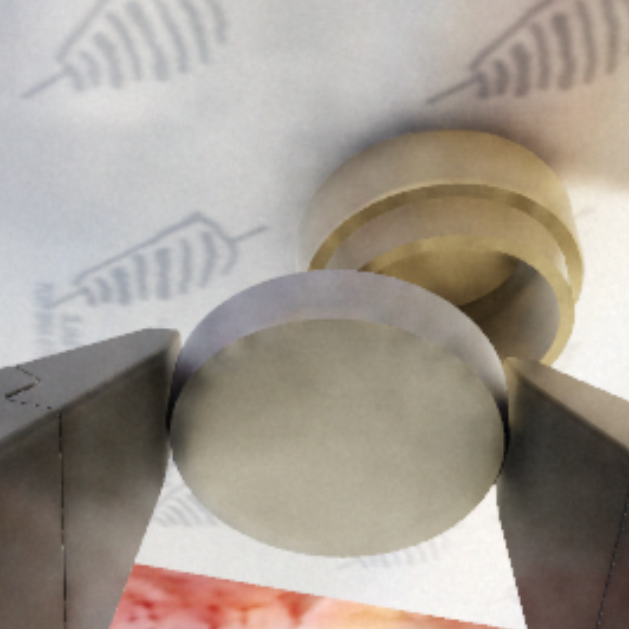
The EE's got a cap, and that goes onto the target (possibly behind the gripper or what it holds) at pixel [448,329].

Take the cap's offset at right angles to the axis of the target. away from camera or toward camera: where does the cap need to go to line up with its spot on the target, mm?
away from camera, 10 mm
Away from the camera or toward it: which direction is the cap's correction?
Away from the camera.
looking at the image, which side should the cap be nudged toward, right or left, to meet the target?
right
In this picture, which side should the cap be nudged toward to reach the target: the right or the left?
It should be nudged toward the right.
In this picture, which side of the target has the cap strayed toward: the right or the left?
It has strayed toward the left.
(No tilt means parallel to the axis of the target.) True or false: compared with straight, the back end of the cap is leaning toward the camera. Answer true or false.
true
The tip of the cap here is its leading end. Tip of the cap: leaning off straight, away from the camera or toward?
Away
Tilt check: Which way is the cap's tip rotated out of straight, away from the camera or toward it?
The tip is rotated 7° away from the camera.
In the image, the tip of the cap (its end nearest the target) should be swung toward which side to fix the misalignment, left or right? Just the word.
left
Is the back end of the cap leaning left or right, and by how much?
Left, 5°
